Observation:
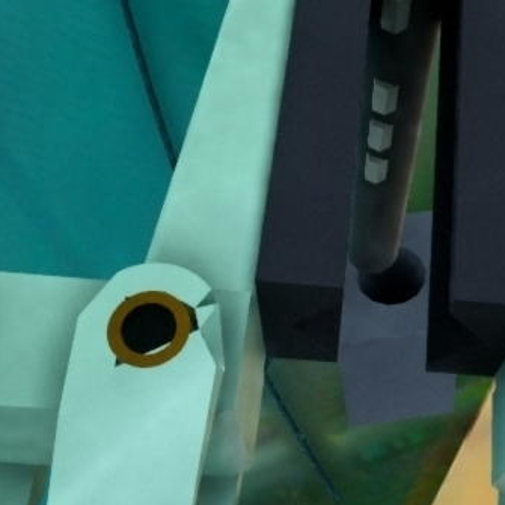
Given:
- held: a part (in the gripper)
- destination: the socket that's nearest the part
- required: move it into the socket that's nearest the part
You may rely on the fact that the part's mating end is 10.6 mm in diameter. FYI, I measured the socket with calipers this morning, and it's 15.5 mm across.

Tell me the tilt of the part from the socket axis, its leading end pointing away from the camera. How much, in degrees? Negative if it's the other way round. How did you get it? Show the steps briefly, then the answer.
Leading end at (371, 253)
50 mm back along its center line: (391, 105)
If it were straight, that would be at (360, 78)
The difference has a component of 25.1 px towards the camera
At about 4.55 px/mm, that's 25.1 / 4.55 = 5.5 mm
Its rear end leans asin(5.5 / 50) = 6° that way, so its leading end points away from the camera
Answer: +6

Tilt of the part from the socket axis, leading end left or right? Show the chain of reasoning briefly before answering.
Leading end at (371, 253)
50 mm back along its center line: (391, 105)
If it were straight, that would be at (360, 78)
The difference has a component of 29.7 px right
At about 6.35 px/mm, that's 29.7 / 6.35 = 4.7 mm
Its rear end leans asin(4.7 / 50) = 5° that way, so its leading end points left
Answer: left

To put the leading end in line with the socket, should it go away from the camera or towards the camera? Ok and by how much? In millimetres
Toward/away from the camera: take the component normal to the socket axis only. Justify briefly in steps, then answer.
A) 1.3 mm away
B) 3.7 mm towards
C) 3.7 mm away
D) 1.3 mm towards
Leading end at (371, 253), socket at (391, 274)
Gap along the axis ≈ 14.2 mm
Pushed straight in, it lands at (373, 290)
Its miss has a component of 14.5 px towards the camera
Scale that way ≈ 3.89 px/mm
Offset = 14.5 / 3.89 = 3.7 mm
Answer: C

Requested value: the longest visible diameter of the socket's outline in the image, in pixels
70

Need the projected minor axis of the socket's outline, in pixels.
58

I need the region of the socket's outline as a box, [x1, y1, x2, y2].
[356, 245, 425, 304]

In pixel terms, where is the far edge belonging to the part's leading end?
(370, 231)

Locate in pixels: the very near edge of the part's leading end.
(372, 277)

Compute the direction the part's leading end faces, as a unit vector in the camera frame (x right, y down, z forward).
[-0.12, 0.52, 0.84]

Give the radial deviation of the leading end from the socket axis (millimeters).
5.5
